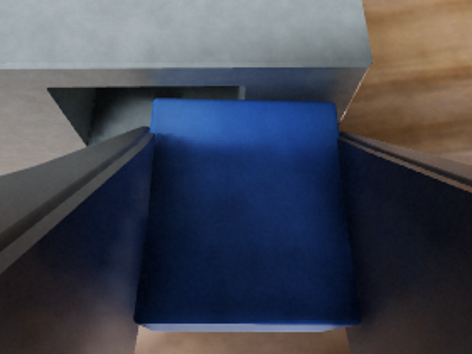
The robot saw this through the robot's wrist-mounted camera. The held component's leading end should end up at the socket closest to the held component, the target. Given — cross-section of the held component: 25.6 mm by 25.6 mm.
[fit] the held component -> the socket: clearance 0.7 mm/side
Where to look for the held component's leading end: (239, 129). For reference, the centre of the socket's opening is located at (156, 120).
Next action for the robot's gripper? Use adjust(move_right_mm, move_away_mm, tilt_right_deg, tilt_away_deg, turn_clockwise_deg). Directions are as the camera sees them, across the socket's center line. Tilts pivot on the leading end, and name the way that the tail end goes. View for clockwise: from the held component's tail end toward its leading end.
adjust(-13.1, -1.3, 1, 1, -2)
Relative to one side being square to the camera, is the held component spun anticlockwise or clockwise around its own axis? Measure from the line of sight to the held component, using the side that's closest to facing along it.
clockwise
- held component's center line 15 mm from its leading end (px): (240, 235)
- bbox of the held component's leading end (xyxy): [152, 96, 336, 155]
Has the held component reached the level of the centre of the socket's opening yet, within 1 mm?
yes
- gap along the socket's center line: 1 mm
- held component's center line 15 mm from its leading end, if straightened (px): (241, 236)
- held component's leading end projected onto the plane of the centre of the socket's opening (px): (239, 123)
